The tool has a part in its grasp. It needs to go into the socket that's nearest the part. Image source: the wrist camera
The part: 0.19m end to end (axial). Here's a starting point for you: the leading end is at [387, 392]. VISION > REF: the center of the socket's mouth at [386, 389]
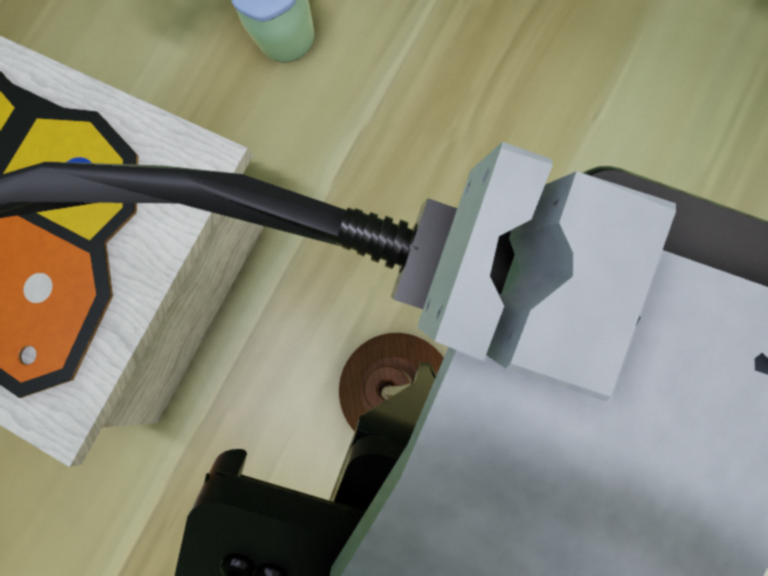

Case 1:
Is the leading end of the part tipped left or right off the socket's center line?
Left
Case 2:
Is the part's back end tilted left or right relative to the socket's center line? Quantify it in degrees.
Right, 13°
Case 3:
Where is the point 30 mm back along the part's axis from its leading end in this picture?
[394, 392]
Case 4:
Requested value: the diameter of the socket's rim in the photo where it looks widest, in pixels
19 px
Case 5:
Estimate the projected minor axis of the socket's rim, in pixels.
19 px
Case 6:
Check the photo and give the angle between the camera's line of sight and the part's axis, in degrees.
7°
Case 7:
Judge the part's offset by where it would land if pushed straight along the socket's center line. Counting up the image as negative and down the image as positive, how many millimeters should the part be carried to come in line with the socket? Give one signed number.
-2 mm
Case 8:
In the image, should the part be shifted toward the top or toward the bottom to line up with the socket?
Toward the top
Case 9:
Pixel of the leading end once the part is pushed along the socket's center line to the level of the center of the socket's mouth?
[387, 392]
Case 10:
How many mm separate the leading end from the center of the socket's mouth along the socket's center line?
Can't tell exactly when looking along the axis: roughly 0 to 15 mm. A look from the side would settle it.
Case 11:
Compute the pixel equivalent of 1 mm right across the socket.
1.8
